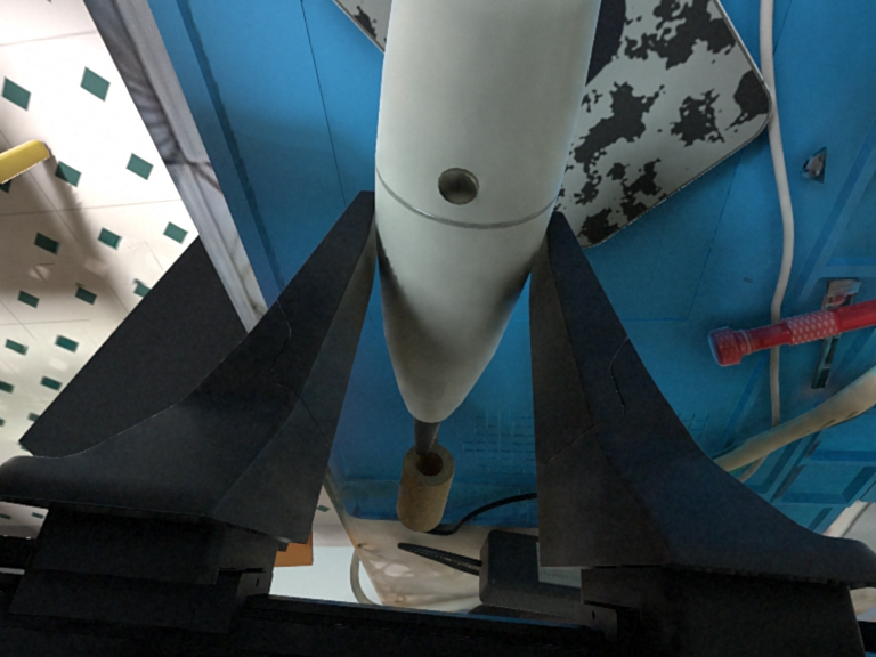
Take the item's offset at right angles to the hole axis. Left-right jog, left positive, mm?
-3.9 mm

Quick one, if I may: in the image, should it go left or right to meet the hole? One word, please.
right

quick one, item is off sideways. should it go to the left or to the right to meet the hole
to the right

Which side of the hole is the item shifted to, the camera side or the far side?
The far side, 3.5 mm.

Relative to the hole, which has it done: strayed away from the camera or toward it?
away

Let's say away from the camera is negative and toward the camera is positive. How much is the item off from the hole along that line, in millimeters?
-3.5 mm

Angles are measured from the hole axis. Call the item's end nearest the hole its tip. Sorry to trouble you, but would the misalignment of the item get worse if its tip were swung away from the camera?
Yes

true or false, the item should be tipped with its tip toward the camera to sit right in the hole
true

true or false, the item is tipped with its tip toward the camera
false
